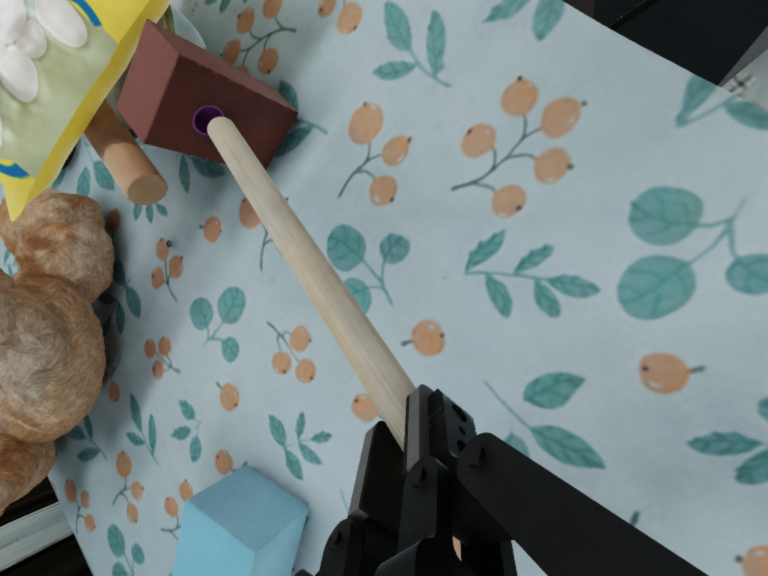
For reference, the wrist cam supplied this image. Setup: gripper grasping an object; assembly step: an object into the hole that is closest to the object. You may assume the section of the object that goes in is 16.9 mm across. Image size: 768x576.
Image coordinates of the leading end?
(221, 129)
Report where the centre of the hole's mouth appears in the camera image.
(208, 120)
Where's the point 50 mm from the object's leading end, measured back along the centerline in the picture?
(251, 175)
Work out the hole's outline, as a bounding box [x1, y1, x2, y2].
[194, 107, 222, 133]
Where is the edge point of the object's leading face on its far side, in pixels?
(229, 139)
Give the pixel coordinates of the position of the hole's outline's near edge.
(199, 110)
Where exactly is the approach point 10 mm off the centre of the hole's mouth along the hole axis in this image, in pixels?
(216, 129)
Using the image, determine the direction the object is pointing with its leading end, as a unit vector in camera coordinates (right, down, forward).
[-0.54, -0.72, 0.44]
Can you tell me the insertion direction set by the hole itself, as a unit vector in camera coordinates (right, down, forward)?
[-0.64, -0.71, 0.29]
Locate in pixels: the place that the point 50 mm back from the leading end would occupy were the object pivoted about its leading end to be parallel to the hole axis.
(264, 178)
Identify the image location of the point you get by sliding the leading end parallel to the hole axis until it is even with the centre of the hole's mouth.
(205, 111)
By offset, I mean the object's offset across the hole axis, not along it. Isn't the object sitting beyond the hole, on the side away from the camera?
No
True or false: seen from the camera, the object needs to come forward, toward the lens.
False
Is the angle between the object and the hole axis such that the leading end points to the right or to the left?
right
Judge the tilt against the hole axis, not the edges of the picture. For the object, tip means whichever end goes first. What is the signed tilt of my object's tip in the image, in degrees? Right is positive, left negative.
5°
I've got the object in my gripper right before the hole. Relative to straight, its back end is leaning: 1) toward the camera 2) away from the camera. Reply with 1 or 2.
1
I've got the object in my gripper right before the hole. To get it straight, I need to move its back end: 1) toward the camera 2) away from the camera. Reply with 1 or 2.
2
